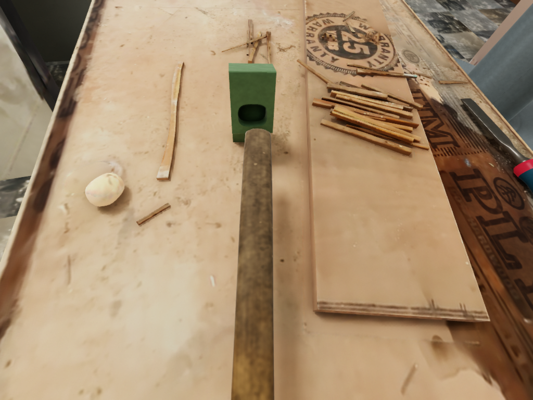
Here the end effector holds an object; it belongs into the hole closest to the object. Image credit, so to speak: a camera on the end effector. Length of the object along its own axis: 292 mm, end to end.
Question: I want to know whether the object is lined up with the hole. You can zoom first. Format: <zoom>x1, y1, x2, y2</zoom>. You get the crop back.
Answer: <zoom>160, 90, 320, 250</zoom>
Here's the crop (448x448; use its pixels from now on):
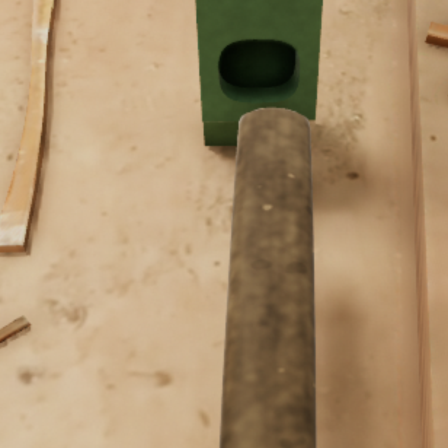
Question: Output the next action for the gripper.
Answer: Tilt the object's back end 9° right and 18° towards the camera, pivoting on its leading end. Shift the object 4 mm towards the camera. Then guide it straight in.
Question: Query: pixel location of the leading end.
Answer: (274, 123)
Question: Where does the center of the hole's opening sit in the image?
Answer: (259, 72)
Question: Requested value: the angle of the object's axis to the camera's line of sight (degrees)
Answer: 45
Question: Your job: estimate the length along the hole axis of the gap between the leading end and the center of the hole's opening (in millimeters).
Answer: 34
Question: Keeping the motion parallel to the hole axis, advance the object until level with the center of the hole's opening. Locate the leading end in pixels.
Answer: (266, 81)
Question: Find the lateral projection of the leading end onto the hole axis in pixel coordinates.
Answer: (266, 113)
